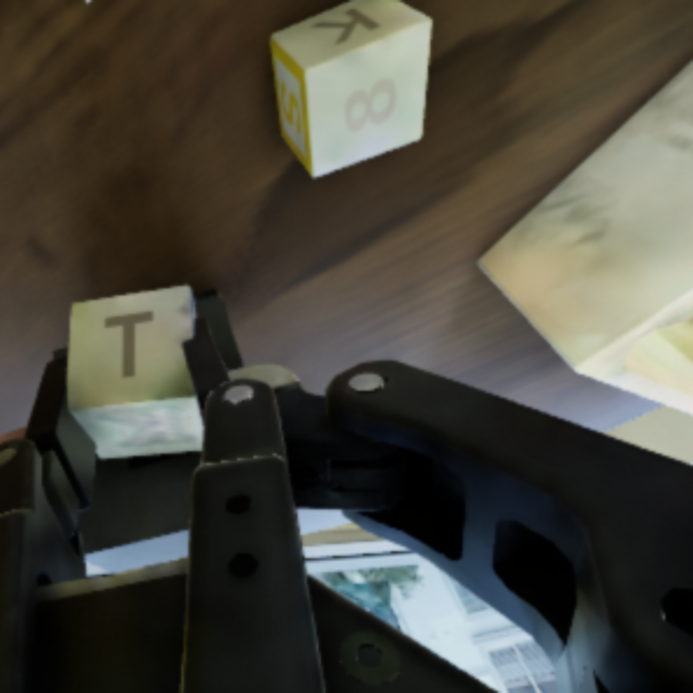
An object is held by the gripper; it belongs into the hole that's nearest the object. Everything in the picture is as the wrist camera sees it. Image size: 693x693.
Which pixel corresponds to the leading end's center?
(152, 405)

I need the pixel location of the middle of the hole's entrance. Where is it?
(161, 402)

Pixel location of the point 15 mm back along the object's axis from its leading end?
(141, 378)

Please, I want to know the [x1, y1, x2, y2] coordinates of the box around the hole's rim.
[97, 335, 235, 474]

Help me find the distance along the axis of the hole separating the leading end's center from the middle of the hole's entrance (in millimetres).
6

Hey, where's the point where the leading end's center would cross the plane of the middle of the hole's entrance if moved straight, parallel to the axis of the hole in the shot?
(158, 413)

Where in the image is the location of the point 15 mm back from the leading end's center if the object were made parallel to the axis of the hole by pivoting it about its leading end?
(136, 380)

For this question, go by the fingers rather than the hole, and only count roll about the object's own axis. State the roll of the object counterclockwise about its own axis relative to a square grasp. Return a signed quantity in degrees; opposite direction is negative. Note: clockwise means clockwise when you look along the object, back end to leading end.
-9.1

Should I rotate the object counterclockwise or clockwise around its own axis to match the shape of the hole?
Counterclockwise

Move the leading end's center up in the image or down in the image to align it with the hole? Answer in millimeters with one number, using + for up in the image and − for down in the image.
3

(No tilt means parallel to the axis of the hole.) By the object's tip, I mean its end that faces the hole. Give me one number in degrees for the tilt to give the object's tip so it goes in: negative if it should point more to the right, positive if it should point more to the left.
-4.8°

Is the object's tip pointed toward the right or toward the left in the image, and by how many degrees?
Toward the left, 4.8°

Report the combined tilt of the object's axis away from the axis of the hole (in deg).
5.1
